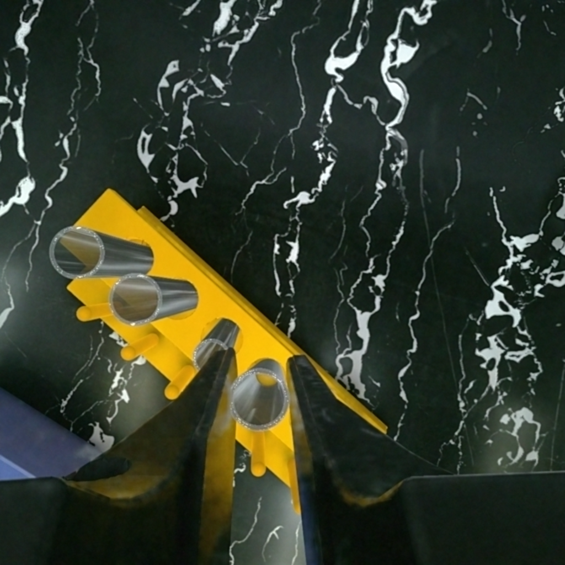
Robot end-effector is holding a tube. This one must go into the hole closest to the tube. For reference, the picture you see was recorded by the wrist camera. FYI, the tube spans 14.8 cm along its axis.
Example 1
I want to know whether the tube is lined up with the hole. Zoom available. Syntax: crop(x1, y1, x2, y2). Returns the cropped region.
crop(220, 330, 330, 440)
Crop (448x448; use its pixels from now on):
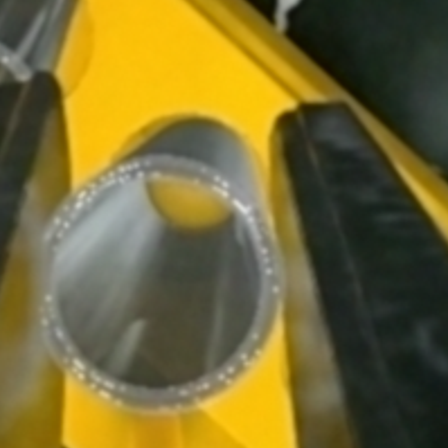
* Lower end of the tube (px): (197, 173)
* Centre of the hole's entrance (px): (187, 196)
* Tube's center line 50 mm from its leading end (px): (189, 195)
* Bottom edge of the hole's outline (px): (187, 280)
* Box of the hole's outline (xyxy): [103, 113, 270, 280]
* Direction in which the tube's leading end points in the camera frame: [-0.01, 0.13, 0.99]
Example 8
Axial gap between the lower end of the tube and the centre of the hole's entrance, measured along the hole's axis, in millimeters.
Can't tell exactly when looking along the axis: roughly 0 to 10 mm. A side view would help.
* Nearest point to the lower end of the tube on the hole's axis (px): (187, 199)
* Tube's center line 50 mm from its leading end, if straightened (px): (207, 256)
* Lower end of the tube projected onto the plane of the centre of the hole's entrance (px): (196, 171)
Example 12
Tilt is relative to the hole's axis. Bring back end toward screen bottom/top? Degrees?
Toward screen bottom, 7°
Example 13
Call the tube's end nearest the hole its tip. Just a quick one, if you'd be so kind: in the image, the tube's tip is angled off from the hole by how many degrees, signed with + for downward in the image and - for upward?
+7°
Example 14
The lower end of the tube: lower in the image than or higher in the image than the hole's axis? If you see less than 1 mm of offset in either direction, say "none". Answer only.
Higher
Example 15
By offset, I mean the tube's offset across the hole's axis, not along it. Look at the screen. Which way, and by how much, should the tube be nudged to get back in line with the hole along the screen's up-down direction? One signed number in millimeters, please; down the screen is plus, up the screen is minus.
+3 mm
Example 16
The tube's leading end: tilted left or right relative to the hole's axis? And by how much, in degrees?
Right, 2 degrees
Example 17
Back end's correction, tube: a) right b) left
a
